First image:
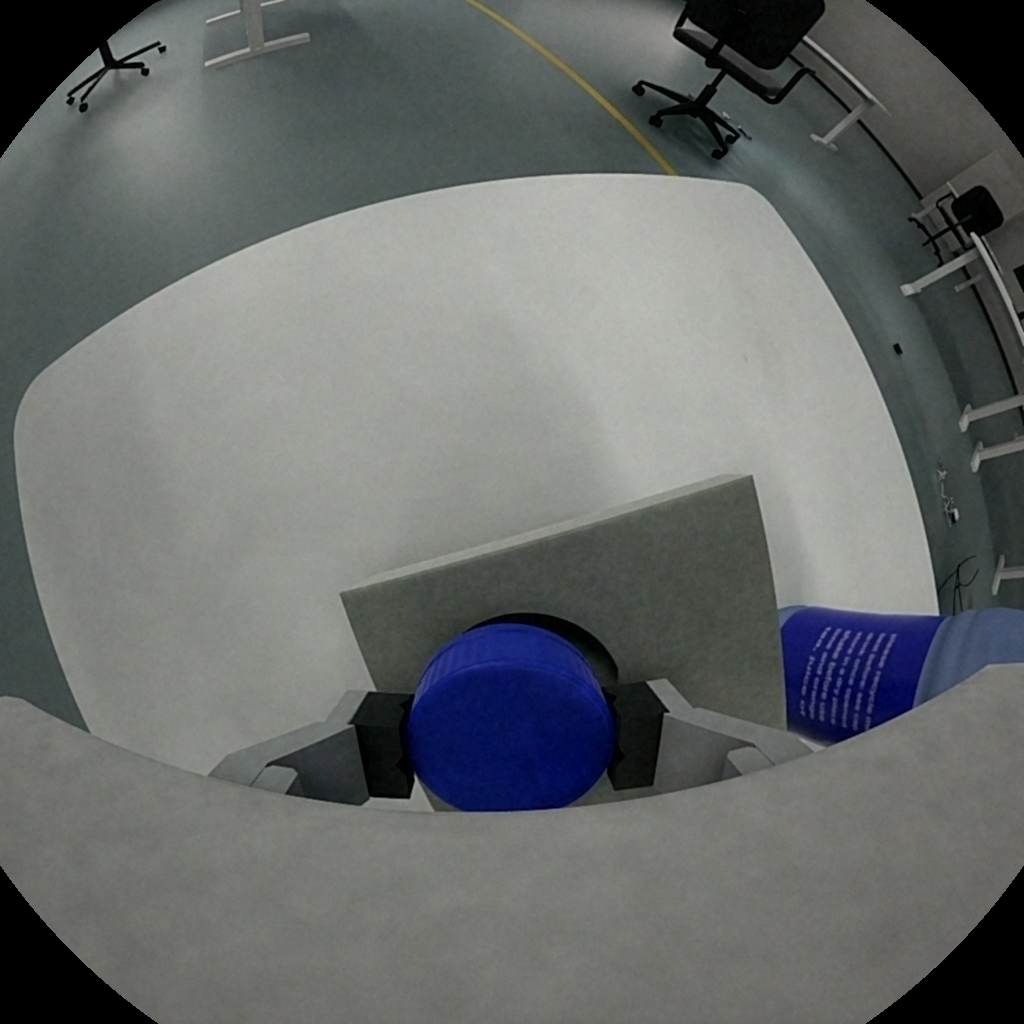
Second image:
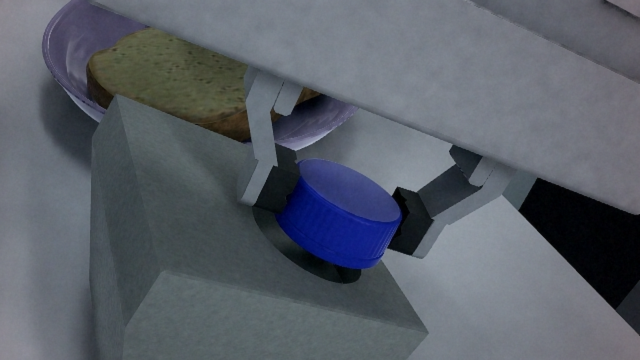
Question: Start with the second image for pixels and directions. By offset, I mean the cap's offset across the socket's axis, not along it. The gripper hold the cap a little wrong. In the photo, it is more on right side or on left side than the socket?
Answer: Right side
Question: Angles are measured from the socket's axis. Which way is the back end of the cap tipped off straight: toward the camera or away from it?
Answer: The back end is tipped toward the camera.
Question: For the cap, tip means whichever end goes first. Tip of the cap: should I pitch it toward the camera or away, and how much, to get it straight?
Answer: Toward, 4°
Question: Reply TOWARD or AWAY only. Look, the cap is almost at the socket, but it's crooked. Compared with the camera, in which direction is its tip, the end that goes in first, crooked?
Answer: AWAY
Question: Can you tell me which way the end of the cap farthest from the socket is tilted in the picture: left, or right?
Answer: Left
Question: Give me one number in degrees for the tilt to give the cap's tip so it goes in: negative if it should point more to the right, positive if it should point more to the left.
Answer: +7°
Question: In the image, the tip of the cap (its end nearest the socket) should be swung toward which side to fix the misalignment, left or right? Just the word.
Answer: left
